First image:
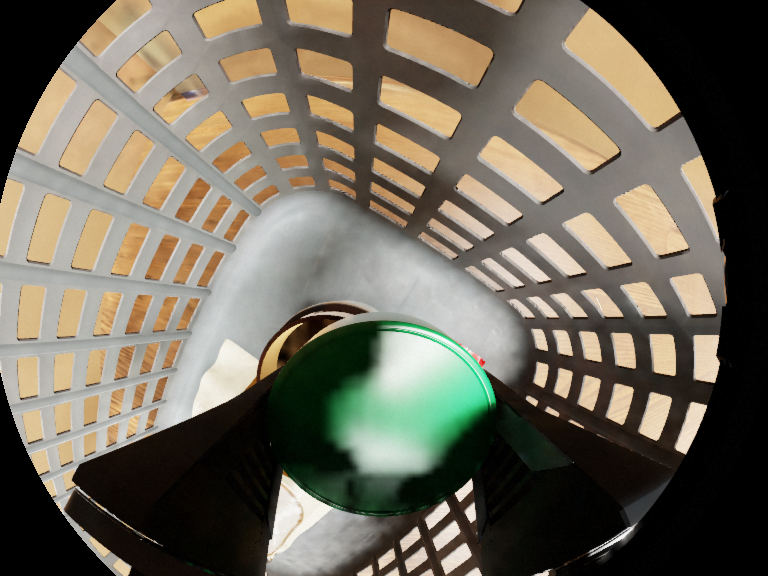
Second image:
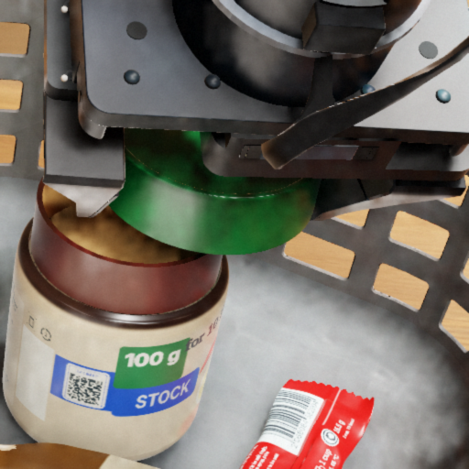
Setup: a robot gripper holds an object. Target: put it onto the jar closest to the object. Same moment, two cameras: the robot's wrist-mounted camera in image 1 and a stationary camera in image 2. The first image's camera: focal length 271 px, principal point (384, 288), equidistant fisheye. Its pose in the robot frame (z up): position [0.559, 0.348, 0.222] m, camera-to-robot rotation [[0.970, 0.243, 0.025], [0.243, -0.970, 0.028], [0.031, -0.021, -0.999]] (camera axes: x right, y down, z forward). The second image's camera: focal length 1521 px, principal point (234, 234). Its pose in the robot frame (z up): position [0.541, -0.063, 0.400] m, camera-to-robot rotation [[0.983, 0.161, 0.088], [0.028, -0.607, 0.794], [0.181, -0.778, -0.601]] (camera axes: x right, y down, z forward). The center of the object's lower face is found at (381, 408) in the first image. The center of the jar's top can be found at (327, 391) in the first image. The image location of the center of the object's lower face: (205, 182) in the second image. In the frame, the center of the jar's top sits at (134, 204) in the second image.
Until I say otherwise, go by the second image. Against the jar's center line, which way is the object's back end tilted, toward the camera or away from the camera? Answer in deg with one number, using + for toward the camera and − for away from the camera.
1
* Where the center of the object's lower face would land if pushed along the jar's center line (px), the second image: (199, 209)
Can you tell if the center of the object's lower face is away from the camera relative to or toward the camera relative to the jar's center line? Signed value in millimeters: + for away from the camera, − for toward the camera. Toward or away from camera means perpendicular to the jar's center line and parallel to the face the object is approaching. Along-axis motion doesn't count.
4
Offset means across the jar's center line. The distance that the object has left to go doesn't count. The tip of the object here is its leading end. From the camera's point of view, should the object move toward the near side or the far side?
Toward the near side.
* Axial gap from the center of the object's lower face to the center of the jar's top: 10 mm
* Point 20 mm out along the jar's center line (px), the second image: (144, 150)
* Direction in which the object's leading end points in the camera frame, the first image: [-0.03, 0.00, 1.00]
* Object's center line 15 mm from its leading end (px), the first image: (382, 430)
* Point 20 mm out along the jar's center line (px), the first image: (317, 413)
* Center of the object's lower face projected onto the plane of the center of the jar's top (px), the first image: (380, 397)
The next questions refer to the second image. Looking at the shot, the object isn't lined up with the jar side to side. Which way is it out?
Right
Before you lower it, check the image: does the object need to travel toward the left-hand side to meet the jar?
Yes
